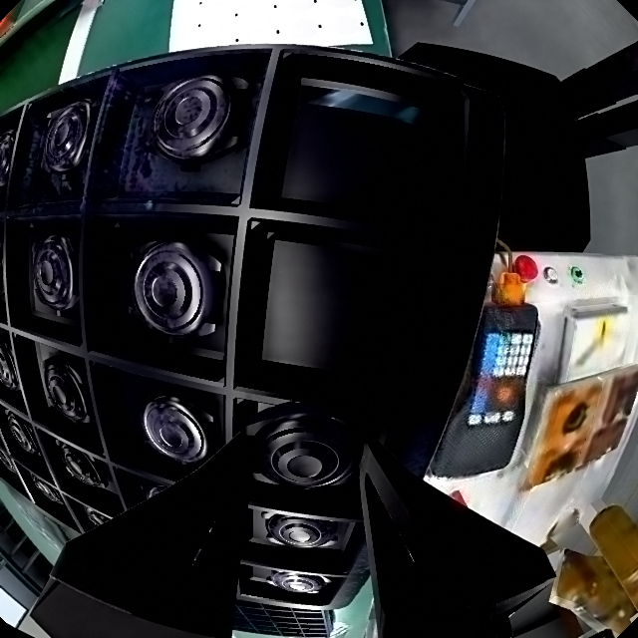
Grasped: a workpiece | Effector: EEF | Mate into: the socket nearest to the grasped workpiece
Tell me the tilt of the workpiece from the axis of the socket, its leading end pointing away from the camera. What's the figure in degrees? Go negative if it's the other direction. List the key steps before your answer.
If it were straight, the workpiece would be seen about 38° from end-on
It's seen about 46° from end-on
Its tail end leans 46 - 38 = 8° farther from the camera, so its leading end points closer to the camera
Final answer: -8
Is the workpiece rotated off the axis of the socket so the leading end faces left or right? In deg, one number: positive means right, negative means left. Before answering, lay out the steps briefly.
Leading end at (305, 440)
10 mm back along its center line: (305, 460)
If it were straight, that would be at (303, 457)
The difference has a component of 2.2 px right
At about 3.01 px/mm, that's 2.2 / 3.01 = 0.7 mm
Its tail end leans asin(0.7 / 10) = 4° that way, so its leading end points left
Final answer: -4
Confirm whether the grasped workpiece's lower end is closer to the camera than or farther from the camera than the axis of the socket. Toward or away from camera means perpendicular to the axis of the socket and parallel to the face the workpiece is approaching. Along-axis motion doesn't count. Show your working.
Leading end at (305, 440), socket at (313, 471)
Gap along the axis ≈ 6.1 mm
Pushed straight in, it lands at (306, 430)
Its miss has a component of 40.0 px closer to the camera
Scale that way ≈ 1.88 px/mm
Offset = 40.0 / 1.88 = 21.3 mm
Final answer: closer
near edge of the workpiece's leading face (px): (309, 397)
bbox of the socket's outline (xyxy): [233, 397, 413, 519]
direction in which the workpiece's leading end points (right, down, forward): [-0.02, -0.39, 0.92]
